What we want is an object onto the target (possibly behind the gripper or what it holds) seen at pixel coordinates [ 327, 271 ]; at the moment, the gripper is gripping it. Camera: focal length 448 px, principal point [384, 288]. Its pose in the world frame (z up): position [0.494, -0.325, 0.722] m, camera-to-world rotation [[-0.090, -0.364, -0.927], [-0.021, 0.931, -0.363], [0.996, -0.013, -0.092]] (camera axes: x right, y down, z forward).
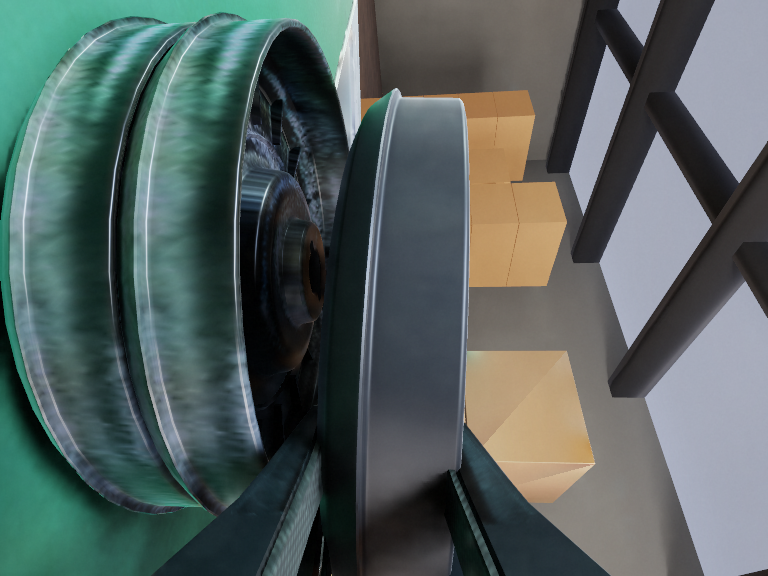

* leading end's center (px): [363, 336]
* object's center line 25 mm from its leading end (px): [445, 340]
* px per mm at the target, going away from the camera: 0.7
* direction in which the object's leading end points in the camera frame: [-0.99, -0.05, 0.09]
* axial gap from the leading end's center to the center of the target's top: 11.2 mm
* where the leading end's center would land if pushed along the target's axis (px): [328, 336]
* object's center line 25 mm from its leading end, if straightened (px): [445, 336]
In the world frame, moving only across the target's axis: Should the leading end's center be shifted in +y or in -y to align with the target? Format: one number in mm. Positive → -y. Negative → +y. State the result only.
+19.1
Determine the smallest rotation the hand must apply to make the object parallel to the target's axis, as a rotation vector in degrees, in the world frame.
[3, 1, 0]
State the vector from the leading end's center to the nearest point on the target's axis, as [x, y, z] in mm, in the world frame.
[7.0, -19.1, 0.0]
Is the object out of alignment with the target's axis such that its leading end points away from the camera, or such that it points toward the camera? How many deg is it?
0°
